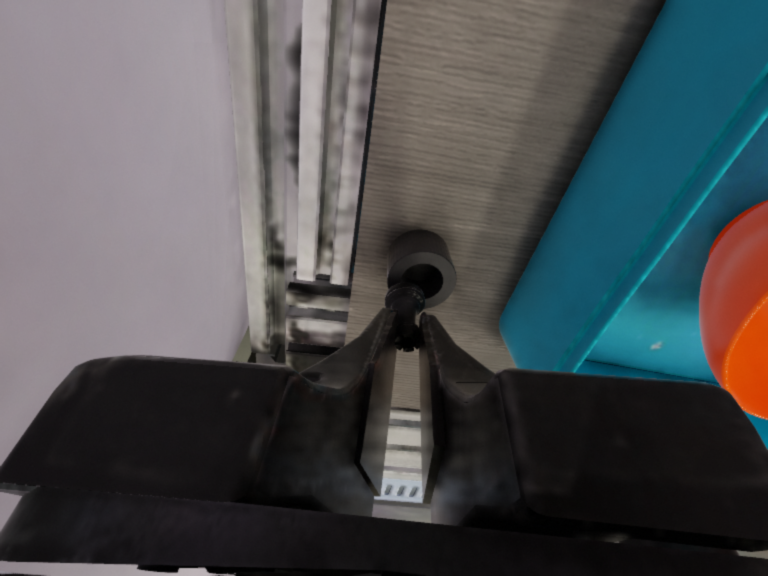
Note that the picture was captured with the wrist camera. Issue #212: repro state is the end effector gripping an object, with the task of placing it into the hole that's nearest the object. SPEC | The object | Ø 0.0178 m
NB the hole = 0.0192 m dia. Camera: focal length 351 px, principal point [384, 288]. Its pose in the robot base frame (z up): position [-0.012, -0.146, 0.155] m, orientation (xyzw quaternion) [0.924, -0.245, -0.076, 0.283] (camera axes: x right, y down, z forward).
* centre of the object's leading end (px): [404, 296]
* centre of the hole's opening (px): [421, 282]
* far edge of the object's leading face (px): [406, 310]
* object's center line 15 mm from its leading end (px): [406, 320]
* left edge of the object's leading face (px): [385, 298]
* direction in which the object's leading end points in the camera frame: [-0.01, -0.64, 0.76]
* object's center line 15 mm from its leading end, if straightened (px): [406, 317]
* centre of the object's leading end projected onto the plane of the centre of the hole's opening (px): [404, 291]

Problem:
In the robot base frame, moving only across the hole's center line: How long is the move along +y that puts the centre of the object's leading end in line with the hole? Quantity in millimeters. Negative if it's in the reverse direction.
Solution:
0.6

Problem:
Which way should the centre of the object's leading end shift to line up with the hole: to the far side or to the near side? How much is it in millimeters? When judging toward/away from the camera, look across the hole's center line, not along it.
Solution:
4.0 mm to the near side

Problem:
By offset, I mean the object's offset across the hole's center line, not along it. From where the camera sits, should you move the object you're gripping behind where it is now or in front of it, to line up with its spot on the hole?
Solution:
In front

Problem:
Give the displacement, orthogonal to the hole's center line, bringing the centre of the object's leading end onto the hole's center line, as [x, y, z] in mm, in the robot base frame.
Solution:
[9.3, 0.6, 0.0]

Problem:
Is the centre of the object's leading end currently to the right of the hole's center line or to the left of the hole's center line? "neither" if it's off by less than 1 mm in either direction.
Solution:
left

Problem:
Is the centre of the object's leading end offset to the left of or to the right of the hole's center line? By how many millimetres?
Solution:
8.5 mm left

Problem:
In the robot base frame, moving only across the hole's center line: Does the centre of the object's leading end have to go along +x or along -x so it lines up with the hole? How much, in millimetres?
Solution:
9.3 mm +x

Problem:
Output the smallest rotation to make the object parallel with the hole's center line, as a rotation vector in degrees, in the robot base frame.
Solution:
[-6, 2, 0]

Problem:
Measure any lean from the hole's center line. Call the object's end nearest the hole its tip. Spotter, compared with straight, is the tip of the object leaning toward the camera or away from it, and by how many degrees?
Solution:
Toward the camera, 6°
